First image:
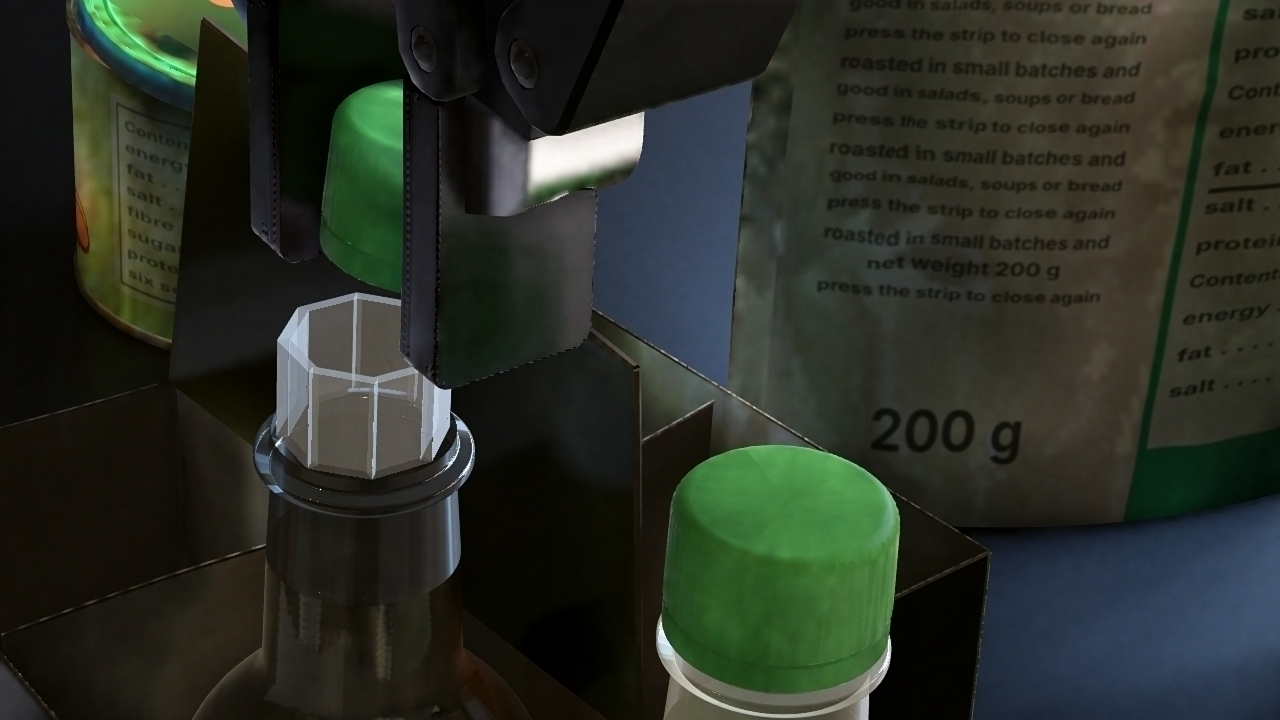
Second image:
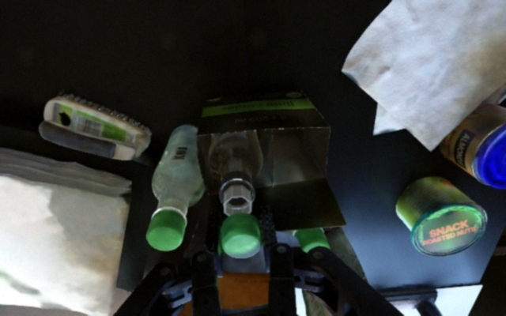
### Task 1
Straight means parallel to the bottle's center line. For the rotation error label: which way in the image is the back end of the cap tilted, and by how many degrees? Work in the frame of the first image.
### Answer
Right, 5°

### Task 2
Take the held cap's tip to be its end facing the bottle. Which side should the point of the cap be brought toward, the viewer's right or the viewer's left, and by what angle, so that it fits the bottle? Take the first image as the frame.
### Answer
The viewer's right, 5°

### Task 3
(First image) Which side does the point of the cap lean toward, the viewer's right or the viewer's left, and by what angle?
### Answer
The viewer's left, 5°

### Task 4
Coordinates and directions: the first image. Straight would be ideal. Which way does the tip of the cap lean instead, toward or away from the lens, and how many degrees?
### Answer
Toward the lens, 3°

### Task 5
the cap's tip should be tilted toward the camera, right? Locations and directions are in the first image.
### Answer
no

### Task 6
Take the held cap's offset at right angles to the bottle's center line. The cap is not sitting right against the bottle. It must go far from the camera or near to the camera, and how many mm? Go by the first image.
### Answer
Near to the camera, by 6.0 mm.

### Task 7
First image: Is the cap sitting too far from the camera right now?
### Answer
Yes

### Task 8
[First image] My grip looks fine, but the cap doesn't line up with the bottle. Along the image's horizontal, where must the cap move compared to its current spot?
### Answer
To the left of it.
